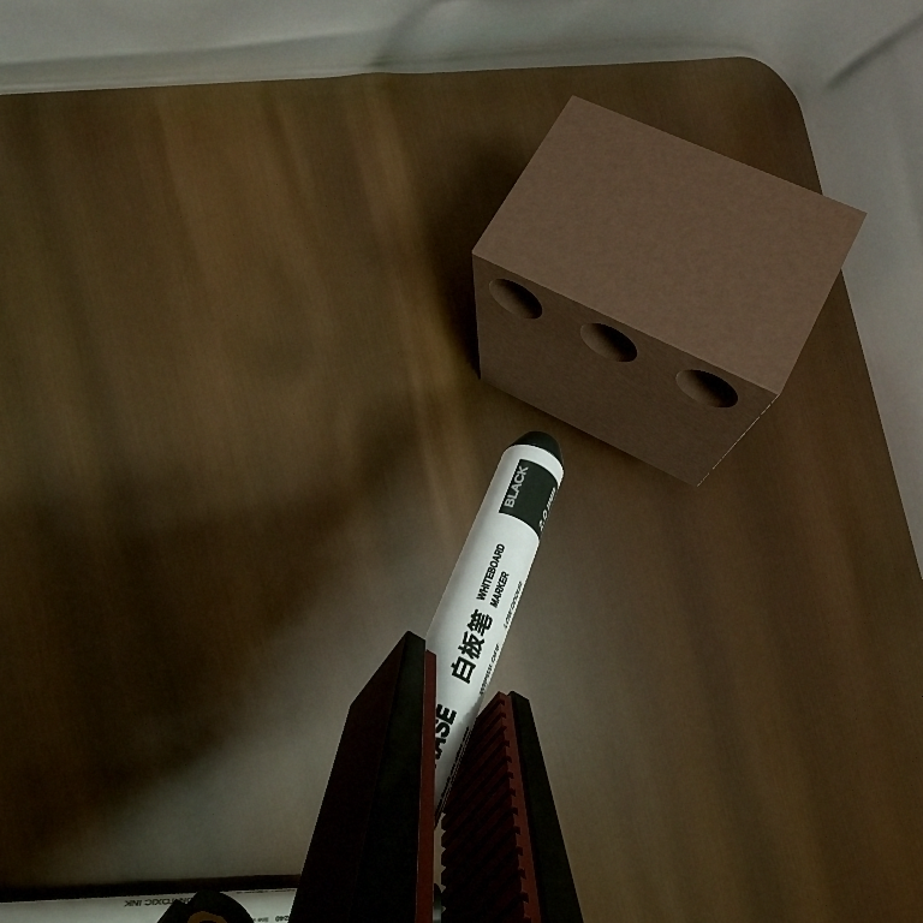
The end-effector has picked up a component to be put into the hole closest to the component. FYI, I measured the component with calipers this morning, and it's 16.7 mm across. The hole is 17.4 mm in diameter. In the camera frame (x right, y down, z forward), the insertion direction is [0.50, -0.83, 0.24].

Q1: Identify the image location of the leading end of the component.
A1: x=541, y=443

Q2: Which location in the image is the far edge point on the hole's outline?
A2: x=601, y=355

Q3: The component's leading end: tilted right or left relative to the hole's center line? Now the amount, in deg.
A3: Left, 6.6 degrees

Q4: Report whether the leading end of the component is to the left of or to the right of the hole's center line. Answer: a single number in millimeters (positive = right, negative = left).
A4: -2.4

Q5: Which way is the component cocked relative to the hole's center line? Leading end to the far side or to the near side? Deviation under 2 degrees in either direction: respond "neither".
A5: Far side

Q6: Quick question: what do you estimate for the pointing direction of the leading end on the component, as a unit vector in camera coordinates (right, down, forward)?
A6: [0.35, -0.75, 0.56]

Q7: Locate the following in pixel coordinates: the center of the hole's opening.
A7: x=608, y=342

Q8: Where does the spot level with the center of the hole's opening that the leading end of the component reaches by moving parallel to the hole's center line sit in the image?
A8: x=600, y=338
